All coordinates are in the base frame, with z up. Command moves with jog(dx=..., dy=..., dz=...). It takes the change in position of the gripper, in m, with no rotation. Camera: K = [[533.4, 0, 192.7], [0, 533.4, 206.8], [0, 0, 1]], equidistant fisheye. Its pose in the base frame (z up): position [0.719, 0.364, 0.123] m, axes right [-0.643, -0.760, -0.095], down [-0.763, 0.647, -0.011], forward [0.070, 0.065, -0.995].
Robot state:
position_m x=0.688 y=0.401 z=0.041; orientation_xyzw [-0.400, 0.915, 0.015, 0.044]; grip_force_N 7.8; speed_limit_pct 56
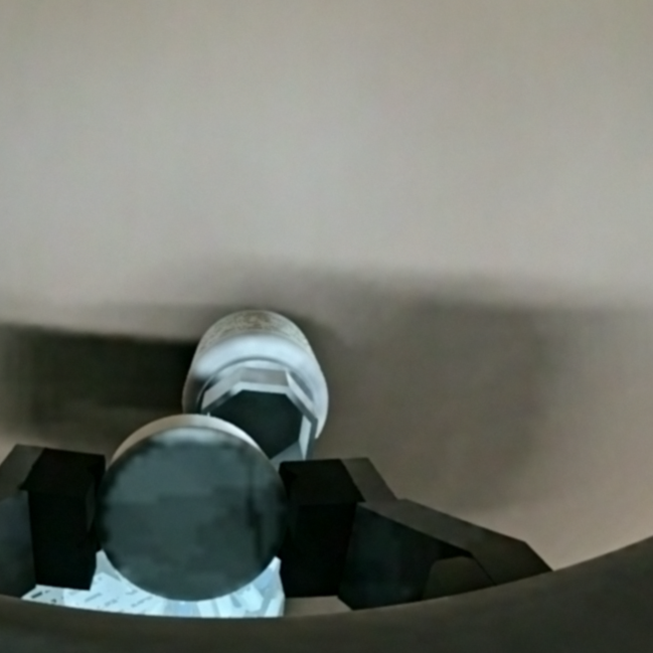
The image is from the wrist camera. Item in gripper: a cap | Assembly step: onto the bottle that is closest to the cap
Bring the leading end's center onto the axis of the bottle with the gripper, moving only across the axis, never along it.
jog(dx=-0.003, dy=-0.013, dz=0.000)
